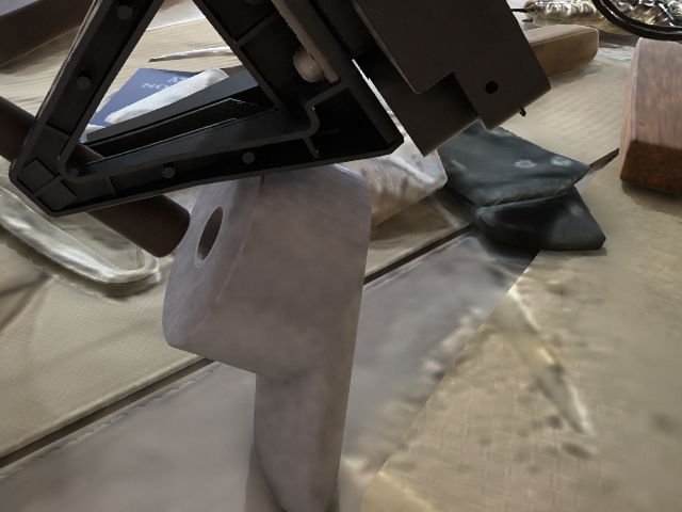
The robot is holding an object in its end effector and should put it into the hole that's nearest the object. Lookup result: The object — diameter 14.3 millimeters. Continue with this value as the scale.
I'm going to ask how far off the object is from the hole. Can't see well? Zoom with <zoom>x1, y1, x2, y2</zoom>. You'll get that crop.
<zoom>90, 190, 230, 330</zoom>
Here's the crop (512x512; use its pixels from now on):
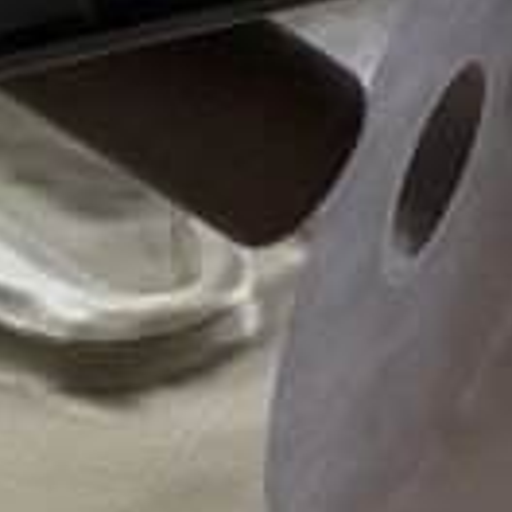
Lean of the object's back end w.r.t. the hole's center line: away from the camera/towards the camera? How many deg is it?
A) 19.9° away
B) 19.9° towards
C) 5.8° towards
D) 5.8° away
C
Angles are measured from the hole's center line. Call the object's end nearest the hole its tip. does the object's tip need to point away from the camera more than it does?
no
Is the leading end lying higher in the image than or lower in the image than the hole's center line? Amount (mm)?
Lower, 4 mm
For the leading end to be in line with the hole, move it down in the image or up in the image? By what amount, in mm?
Up, 4 mm
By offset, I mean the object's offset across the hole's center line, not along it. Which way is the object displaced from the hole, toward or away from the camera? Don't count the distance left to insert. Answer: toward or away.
toward
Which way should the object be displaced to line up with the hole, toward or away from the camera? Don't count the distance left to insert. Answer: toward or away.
away
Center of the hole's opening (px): [437, 163]
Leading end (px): [315, 170]
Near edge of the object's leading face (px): [345, 184]
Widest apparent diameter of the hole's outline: 215 px
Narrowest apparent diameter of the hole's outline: 54 px
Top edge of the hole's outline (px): [477, 61]
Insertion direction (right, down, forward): [0.85, 0.35, 0.41]
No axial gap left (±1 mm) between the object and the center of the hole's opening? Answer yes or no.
No
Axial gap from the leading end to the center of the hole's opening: 8 mm
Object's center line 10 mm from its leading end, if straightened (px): [177, 116]
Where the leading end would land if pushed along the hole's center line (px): [425, 212]
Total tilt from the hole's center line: 12.4°
